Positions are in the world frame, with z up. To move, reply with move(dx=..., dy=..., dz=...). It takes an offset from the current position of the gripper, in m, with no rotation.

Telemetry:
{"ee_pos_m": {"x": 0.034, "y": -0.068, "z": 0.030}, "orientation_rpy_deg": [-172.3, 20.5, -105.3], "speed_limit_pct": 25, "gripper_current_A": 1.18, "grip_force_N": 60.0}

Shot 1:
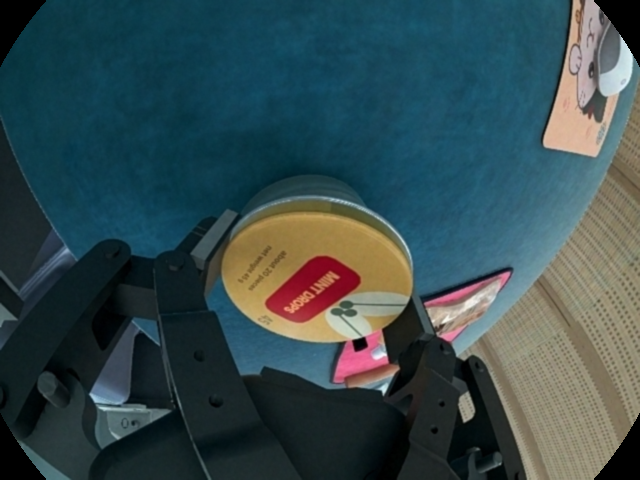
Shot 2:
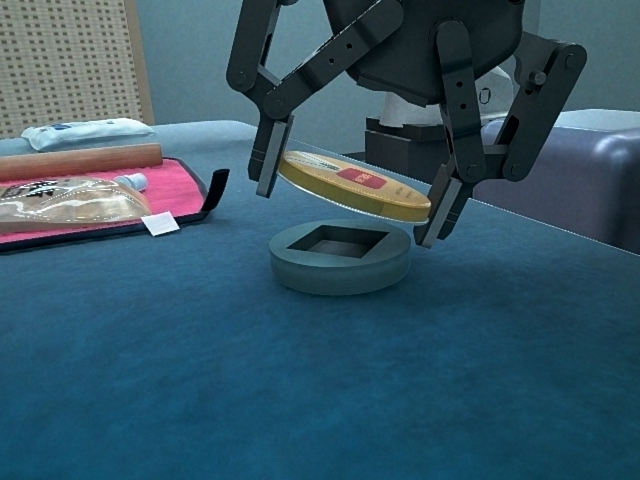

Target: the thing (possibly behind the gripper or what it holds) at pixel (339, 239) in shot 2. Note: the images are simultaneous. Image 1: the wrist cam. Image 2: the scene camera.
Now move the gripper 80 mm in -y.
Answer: move(dx=0.000, dy=-0.080, dz=0.000)
